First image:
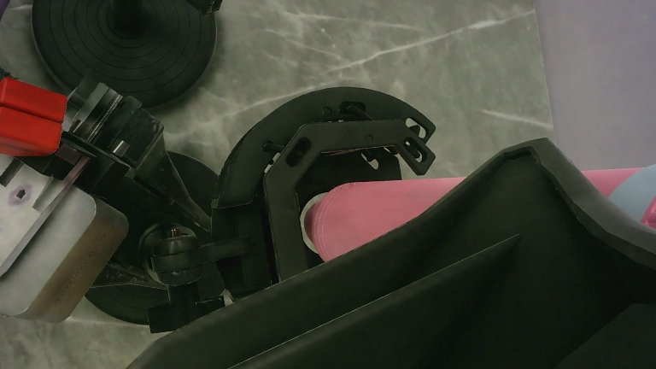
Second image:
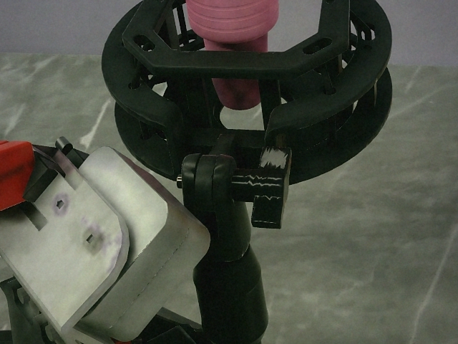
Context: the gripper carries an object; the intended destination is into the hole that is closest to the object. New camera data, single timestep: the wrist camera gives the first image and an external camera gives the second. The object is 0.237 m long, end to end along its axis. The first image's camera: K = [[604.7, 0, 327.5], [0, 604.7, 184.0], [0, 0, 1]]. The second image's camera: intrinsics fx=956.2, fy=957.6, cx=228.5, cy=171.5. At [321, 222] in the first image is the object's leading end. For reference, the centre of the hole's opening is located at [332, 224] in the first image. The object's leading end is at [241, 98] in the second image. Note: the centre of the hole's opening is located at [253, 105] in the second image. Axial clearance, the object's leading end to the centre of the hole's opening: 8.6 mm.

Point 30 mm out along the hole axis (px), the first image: [357, 227]
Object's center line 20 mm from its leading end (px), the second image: [237, 54]
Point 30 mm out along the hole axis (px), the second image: [245, 40]
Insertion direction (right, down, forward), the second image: [0.11, 0.73, 0.67]
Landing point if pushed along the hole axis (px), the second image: [243, 116]
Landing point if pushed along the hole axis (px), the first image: [315, 221]
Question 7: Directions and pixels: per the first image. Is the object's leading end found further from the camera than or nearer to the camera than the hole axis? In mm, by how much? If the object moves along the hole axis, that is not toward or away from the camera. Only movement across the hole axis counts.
7.3 mm nearer
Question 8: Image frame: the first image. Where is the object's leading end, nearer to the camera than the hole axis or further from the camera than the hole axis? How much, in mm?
7.3 mm nearer
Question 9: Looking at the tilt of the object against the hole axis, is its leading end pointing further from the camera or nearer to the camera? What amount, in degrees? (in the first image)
1° nearer
